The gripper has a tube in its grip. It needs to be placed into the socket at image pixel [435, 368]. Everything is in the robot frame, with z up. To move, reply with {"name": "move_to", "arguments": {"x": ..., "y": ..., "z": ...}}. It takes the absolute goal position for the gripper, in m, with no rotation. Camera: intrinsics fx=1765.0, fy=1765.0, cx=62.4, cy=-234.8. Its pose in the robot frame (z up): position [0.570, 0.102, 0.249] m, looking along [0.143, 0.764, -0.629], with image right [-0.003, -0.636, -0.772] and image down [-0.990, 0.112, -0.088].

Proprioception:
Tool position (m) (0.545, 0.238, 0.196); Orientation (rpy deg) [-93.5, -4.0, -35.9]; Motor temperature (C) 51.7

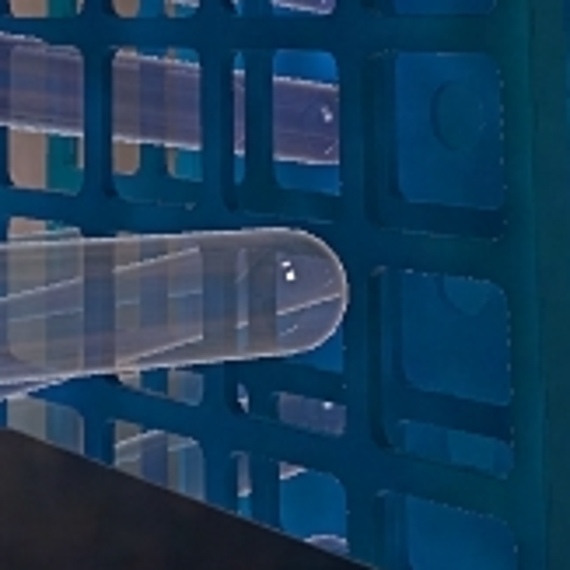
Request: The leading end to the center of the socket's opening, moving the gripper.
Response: {"name": "move_to", "arguments": {"x": 0.536, "y": 0.236, "z": 0.183}}
